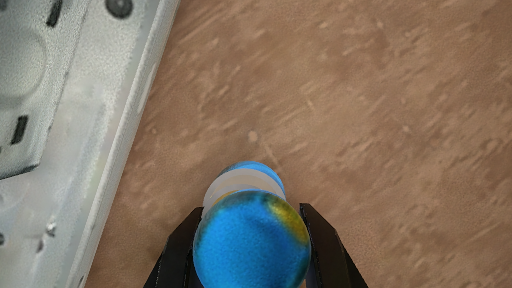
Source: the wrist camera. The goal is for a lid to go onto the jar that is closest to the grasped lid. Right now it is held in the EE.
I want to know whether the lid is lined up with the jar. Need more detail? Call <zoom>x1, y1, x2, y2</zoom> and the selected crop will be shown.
<zoom>150, 88, 350, 288</zoom>
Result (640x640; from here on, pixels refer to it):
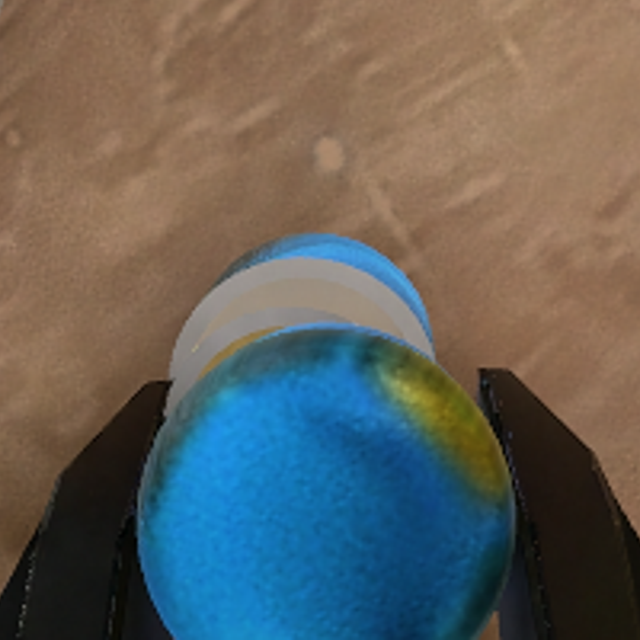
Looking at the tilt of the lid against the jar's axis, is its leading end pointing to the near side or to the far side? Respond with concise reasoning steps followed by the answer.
If it were straight, the lid would be seen about 20° from end-on
It's seen about 10° from end-on
Its rear end leans 20 - 10 = 10° to the near side, so its leading end points to the far side
Answer: Far side
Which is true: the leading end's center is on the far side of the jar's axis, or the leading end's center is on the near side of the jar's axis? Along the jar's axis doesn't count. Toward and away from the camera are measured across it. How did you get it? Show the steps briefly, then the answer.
Leading end at (328, 488), jar at (292, 434)
Gap along the axis ≈ 4.1 mm
Pushed straight on, it lands at (330, 474)
Its miss has a component of 32.1 px to the far side
Scale that way ≈ 9.38 px/mm
Offset = 32.1 / 9.38 = 3.4 mm
Answer: Far side
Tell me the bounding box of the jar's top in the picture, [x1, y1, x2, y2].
[164, 307, 421, 559]
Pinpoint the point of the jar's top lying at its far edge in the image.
(269, 559)
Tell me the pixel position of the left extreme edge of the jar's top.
(163, 410)
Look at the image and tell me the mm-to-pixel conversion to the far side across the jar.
9.4
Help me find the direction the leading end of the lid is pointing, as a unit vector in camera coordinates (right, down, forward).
[0.01, 0.07, 1.00]
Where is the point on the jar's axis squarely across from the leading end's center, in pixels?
(289, 447)
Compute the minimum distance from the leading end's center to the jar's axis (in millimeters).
5.8
